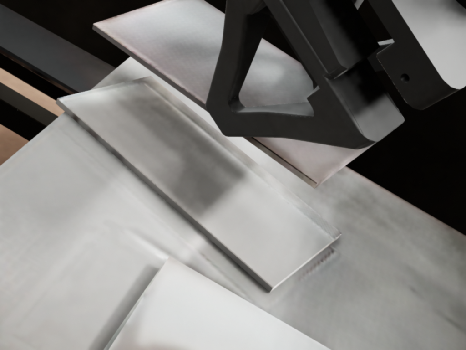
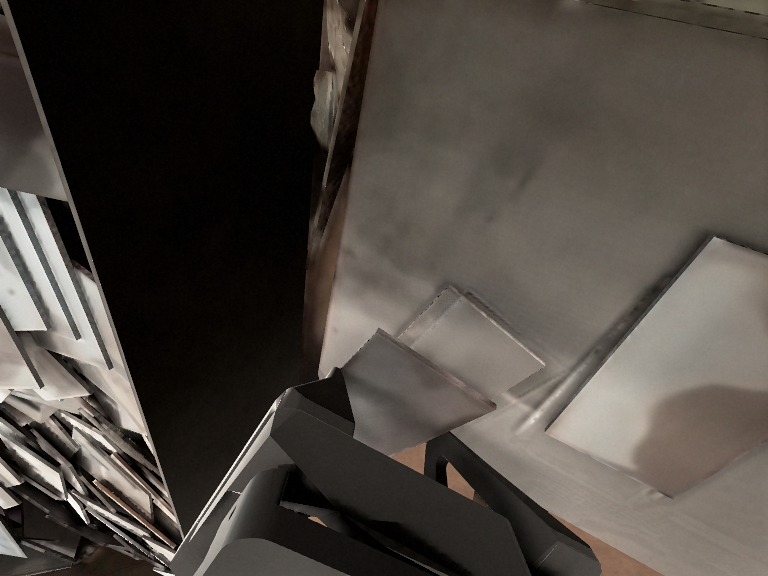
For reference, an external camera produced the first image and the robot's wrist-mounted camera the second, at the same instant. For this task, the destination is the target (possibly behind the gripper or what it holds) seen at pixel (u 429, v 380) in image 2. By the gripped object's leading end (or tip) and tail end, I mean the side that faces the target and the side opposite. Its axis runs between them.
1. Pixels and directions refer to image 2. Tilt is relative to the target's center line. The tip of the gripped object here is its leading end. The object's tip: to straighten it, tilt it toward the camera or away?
Away, by 8.0°.

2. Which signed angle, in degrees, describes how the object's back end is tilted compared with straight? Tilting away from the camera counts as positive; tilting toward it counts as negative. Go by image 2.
+8.0°

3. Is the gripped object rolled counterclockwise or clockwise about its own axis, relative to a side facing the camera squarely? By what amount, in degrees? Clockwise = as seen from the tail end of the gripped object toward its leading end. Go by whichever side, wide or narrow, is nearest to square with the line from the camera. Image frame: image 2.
clockwise, 18.9°

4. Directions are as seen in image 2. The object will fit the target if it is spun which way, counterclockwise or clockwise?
counterclockwise

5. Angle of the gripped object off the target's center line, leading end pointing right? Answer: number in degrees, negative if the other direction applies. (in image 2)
-9.5

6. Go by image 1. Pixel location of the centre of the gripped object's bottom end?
(243,79)

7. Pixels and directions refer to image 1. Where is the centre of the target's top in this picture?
(203,167)

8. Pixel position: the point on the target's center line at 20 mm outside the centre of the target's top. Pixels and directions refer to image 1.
(224,129)

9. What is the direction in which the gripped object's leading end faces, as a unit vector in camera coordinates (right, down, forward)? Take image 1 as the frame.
[-0.25, 0.73, 0.63]

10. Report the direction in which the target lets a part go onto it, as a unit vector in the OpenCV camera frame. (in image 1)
[-0.43, 0.74, 0.51]

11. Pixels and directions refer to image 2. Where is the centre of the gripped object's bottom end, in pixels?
(375,411)

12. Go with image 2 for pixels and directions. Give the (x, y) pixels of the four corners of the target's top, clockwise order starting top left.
(448,285), (546,366), (415,447), (348,389)

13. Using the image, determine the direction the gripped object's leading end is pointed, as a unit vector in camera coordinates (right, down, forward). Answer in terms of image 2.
[0.30, -0.60, 0.74]

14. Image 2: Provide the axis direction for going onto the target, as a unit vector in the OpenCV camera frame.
[0.41, -0.43, 0.80]

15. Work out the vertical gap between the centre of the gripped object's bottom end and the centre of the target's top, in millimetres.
34.1 mm

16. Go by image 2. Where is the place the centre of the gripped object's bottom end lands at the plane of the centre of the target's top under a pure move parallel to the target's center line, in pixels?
(399,370)

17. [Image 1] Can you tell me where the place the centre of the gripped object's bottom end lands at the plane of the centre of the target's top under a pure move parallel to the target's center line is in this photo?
(208,144)

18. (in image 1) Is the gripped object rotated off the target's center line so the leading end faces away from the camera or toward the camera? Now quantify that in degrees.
away, 8.5°

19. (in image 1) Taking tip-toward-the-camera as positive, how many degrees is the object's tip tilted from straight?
-8.5 degrees

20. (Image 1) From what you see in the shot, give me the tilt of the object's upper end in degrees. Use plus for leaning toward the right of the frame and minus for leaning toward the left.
-9.0°

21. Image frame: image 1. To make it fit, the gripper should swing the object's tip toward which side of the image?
Left
